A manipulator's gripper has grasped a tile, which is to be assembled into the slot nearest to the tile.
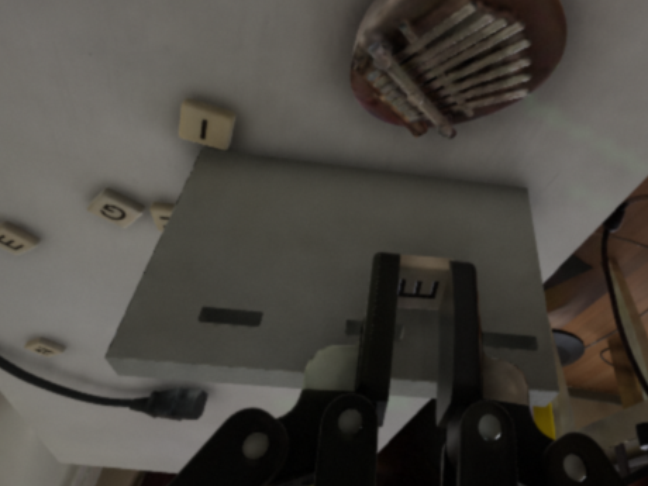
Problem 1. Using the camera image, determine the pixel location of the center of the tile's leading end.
(412, 303)

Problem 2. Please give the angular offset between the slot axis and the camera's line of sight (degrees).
25°

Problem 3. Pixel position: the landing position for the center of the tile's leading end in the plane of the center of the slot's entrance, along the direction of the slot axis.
(403, 337)

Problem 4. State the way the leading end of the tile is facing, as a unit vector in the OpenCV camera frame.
[-0.15, 0.77, 0.62]

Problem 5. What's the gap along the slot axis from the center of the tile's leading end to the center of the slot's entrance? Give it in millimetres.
24.2 mm

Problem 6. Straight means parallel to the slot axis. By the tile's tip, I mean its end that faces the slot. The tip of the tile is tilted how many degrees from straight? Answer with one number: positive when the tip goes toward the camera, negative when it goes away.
+8°

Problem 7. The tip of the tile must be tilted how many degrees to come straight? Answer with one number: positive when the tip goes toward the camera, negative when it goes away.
-8°

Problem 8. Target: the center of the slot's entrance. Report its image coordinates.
(374, 329)

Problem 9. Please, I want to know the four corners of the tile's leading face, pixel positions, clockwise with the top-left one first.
(381, 294), (443, 298), (444, 311), (381, 307)

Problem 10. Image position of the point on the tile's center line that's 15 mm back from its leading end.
(420, 271)

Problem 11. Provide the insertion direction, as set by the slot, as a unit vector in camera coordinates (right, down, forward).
[-0.16, 0.67, 0.72]

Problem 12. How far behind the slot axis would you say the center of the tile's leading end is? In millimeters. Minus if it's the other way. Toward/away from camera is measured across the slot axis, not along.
-0.4

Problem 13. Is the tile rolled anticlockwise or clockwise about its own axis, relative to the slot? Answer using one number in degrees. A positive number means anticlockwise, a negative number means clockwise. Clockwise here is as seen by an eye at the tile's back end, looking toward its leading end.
2

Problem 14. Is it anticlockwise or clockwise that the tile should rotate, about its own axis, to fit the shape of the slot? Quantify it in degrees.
Clockwise, 2°
